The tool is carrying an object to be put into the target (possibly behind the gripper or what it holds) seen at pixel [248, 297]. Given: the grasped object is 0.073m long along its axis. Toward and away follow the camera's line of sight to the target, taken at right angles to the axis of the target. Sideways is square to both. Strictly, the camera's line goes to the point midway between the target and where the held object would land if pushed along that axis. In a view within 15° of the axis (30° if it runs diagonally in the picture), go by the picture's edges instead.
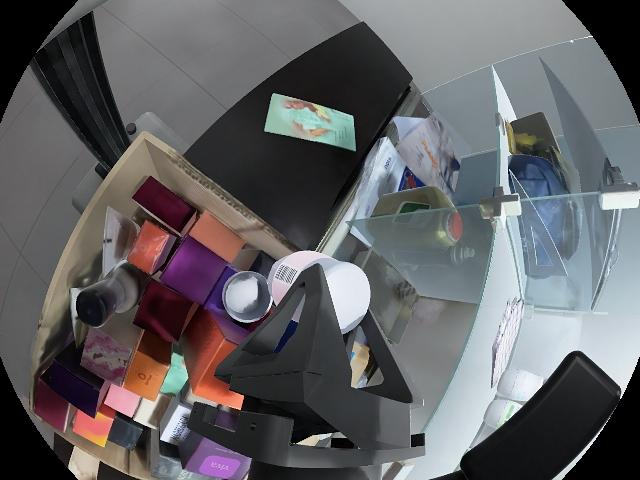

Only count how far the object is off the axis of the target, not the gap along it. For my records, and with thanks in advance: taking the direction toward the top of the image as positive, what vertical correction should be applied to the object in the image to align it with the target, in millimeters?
-32 mm
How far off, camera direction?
12 mm too far from the camera.
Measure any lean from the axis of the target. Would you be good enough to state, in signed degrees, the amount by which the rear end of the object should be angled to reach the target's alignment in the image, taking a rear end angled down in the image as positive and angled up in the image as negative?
-3°
